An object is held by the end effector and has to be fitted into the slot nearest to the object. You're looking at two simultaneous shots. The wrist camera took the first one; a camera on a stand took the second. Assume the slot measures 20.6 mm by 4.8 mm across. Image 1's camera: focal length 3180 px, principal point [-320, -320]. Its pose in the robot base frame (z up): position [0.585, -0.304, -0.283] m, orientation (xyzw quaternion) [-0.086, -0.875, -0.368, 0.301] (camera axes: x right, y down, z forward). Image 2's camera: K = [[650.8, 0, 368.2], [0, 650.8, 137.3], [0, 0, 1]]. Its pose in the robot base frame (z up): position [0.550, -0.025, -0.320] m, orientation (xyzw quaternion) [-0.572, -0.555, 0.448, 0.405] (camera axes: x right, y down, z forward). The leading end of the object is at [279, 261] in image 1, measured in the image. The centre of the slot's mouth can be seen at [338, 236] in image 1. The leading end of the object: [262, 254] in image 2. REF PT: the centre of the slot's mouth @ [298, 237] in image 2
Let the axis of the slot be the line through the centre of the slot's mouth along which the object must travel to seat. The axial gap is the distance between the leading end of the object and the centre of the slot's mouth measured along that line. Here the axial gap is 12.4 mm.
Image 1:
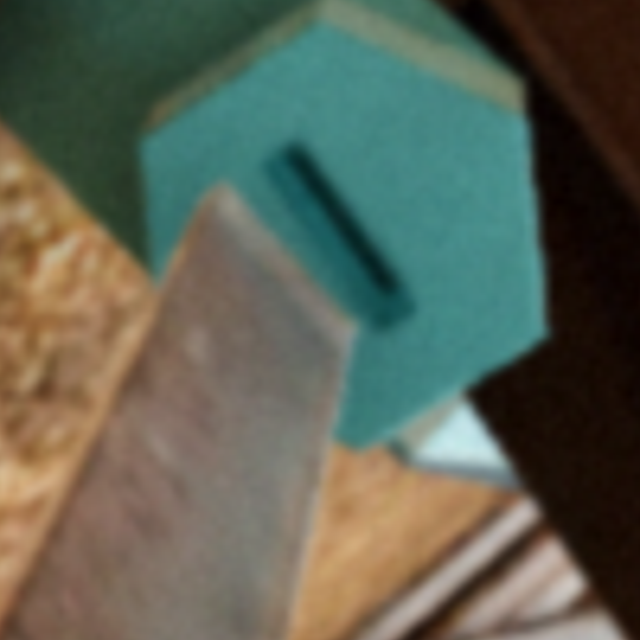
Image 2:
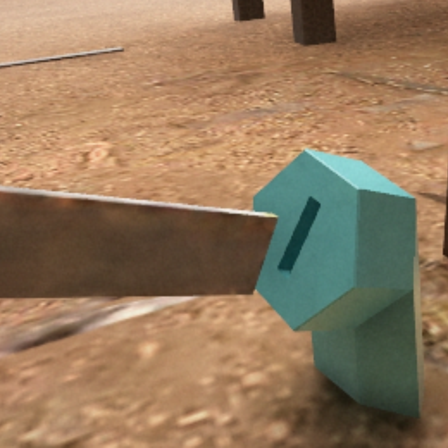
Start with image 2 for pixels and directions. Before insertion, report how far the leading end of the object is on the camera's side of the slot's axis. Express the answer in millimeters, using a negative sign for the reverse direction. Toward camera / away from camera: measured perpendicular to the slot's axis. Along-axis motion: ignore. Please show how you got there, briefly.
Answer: Image 2: leading end at [262, 254], slot at [298, 237]
Image 1: leading end at [279, 261], slot at [338, 236]
Let g be the gap along the axis, d the offset away from image 2's camera, and s the offset downward in image 2
s ≈ 4.5 mm
In image 2 it looks 7.6 mm out along the axis: 0.74 g + 0.67 d - 0.01 s = 7.6
In image 1 it looks 3.7 mm out along the axis: 0.21 g - 0.94 d - 0.26 s = 3.7
Solving: g = 12.5 mm, d = -2.4 mm
Final answer: 2.4
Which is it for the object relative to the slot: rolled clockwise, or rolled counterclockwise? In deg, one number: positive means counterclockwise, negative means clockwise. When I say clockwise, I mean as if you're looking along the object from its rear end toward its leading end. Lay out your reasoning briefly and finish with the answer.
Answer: Across its leading end, its midline runs from [250, 293] to [275, 215]
Matched to the slot, that would run from [247, 290] to [278, 217]
So it's rolled about 7° counterclockwise
Final answer: 7
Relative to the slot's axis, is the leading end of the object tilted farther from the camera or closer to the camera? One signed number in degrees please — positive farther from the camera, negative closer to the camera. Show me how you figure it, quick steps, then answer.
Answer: Leading end at [262, 254]
50 mm back along its center line: [29, 244]
If it were straight, that would be at [30, 240]
The difference has a component of 0.9 px farther from the camera
At about 2.38 px/mm, that's 0.9 / 2.38 = 0.4 mm
Its rear end leans asin(0.4 / 50) = 0° that way
Final answer: 0
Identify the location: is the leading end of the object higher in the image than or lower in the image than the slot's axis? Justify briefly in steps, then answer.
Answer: Leading end at [262, 254], slot at [298, 237]
Gap along the axis ≈ 12.4 mm
Pushed straight in, it lands at [303, 256]
Its miss has a component of 18.9 px down in the image
Scale that way ≈ 4.23 px/mm
Offset = 18.9 / 4.23 = 4.5 mm
Final answer: lower
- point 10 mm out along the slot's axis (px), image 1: [333, 258]
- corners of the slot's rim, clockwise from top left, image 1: [257, 164], [297, 137], [420, 310], [379, 336]
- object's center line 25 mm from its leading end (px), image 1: [259, 319]
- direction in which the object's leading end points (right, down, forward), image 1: [0.25, -0.03, 0.97]
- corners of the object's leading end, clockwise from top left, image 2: [271, 212], [279, 217], [253, 296], [246, 290]
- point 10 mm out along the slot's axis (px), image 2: [266, 234]
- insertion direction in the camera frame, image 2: [0.66, 0.18, 0.73]
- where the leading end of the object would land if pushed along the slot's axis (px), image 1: [287, 235]
